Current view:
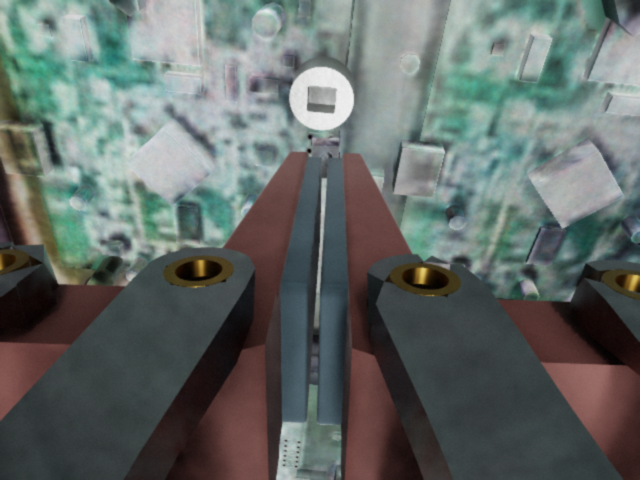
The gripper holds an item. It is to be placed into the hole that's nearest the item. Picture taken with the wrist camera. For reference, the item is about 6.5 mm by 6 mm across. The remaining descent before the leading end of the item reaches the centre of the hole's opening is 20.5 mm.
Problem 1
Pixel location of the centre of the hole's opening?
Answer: (321, 99)
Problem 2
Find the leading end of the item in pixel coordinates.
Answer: (326, 145)
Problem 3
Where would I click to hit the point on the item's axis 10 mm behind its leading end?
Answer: (324, 170)
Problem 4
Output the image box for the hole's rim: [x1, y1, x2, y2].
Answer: [306, 85, 336, 113]
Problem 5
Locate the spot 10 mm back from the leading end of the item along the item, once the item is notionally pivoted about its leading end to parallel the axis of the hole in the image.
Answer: (323, 164)
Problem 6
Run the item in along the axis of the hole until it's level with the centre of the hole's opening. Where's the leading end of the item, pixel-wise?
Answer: (329, 112)
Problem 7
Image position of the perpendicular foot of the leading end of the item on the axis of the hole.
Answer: (316, 131)
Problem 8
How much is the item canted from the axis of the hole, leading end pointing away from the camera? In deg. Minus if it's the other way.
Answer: -8.5
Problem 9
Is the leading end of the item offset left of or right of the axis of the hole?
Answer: right
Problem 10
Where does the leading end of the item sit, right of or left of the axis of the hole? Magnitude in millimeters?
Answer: right, 3 mm
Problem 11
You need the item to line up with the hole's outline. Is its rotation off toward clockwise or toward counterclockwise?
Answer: It's off toward counterclockwise.
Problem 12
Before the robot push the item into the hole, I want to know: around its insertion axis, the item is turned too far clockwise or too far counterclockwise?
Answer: Too far counterclockwise
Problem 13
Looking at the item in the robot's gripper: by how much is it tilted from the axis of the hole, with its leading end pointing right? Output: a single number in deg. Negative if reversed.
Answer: -2.1
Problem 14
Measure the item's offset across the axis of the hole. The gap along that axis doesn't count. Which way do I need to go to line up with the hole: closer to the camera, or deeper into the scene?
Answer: Closer to the camera.
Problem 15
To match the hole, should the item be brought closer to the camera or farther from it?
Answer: Closer
